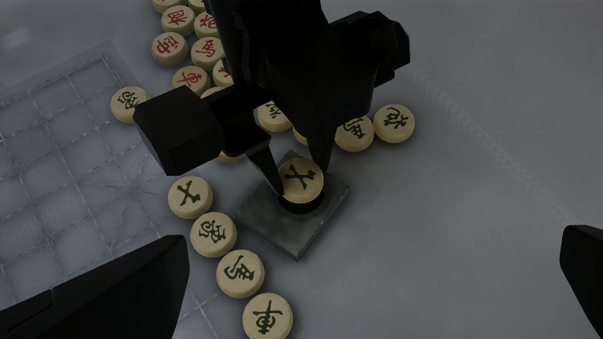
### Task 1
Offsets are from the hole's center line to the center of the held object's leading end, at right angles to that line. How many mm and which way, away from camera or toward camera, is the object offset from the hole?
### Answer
1.6 mm toward the camera.
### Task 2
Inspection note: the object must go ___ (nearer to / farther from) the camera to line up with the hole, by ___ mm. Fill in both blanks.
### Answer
Farther from, 1.6 mm
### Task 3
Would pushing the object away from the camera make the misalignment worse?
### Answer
No
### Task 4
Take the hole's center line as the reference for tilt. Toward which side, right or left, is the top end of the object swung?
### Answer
right
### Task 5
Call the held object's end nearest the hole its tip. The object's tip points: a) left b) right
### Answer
a
